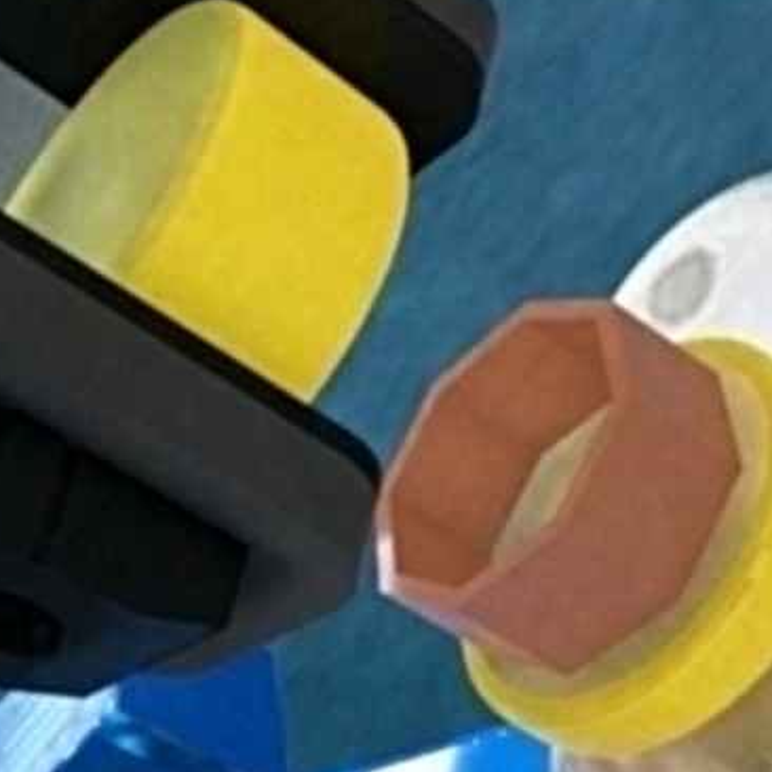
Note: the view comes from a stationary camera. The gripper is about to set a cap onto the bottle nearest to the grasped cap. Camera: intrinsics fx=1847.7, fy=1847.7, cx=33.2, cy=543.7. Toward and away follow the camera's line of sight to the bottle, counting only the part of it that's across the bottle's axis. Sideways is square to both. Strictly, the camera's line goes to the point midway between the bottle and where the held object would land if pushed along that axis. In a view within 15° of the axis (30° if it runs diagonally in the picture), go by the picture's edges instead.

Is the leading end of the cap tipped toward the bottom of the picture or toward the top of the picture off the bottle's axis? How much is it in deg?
down, 1.9 degrees
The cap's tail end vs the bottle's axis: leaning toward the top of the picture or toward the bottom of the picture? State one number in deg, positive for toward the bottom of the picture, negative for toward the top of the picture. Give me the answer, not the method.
-1.9
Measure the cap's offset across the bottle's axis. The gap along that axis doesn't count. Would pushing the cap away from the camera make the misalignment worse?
No
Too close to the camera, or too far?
Too close.
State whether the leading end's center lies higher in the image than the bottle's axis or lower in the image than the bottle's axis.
lower
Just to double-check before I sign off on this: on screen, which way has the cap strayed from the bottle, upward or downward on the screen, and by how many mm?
Downward, 1.5 mm
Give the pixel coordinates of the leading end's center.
x=251, y=325
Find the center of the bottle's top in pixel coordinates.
x=492, y=449
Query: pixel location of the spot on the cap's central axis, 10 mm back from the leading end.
x=122, y=237
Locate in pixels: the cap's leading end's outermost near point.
x=336, y=381
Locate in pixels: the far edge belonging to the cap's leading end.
x=184, y=281
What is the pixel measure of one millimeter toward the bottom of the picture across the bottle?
15.4
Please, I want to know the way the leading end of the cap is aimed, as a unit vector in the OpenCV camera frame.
[0.81, 0.48, 0.34]
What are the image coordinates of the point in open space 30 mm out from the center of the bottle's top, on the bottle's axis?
x=124, y=215
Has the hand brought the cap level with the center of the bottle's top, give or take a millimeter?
no
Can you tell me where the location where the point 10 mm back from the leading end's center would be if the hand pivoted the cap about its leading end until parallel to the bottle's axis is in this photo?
x=119, y=242
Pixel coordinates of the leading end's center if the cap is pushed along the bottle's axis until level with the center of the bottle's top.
x=493, y=478
